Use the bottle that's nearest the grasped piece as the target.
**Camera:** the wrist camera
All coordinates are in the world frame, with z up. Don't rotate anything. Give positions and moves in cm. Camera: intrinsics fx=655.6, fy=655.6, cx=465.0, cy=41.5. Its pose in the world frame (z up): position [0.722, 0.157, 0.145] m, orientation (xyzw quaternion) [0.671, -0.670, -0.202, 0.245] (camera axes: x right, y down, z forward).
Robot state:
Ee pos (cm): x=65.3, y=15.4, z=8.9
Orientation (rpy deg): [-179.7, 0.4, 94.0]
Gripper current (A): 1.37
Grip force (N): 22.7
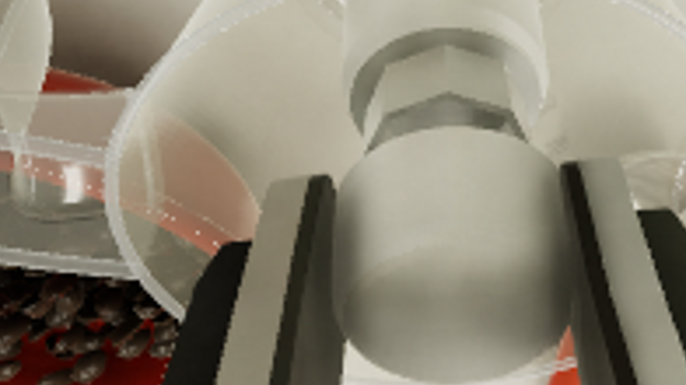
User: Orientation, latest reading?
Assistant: [-179.7, 0.4, 94.0]

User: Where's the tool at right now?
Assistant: x=65.3, y=15.4, z=8.9

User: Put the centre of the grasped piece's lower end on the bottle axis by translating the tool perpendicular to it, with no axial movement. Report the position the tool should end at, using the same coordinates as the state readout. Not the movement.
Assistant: x=65.0, y=15.4, z=8.9
